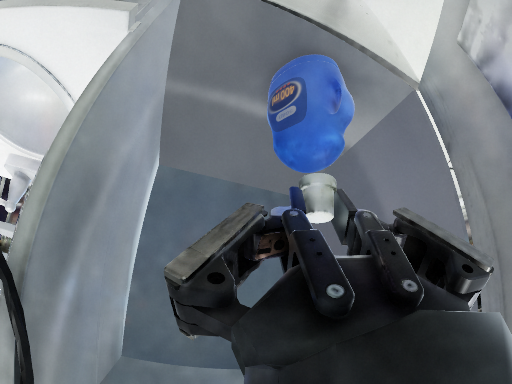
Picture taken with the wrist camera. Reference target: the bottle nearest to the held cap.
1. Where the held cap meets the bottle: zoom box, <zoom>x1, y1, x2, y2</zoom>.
<zoom>270, 140, 380, 250</zoom>
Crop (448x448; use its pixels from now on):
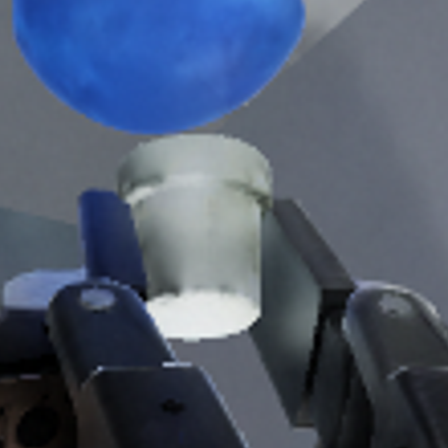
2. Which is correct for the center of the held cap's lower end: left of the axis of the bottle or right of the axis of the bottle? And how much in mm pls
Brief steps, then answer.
Leading end at [191, 173], bottle at [177, 110]
Gap along the axis ≈ 14.8 mm
Pushed straight on, it lands at [185, 97]
Its miss has a component of 9.7 px right
Scale that way ≈ 5.84 px/mm
Offset = 9.7 / 5.84 = 1.7 mm
So: 1.7 mm right
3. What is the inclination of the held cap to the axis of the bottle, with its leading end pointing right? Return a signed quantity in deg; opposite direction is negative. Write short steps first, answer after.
Leading end at [191, 173]
20 mm back along its center line: [196, 288]
If it were straight, that would be at [198, 287]
The difference has a component of 2.2 px left
At about 6.51 px/mm, that's 2.2 / 6.51 = 0.3 mm
Its rear end leans asin(0.3 / 20) = 1° that way, so its leading end points right
So: 1
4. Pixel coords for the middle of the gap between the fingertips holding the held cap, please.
[184, 250]
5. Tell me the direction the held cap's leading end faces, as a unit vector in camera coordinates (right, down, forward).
[0.07, -0.89, 0.45]
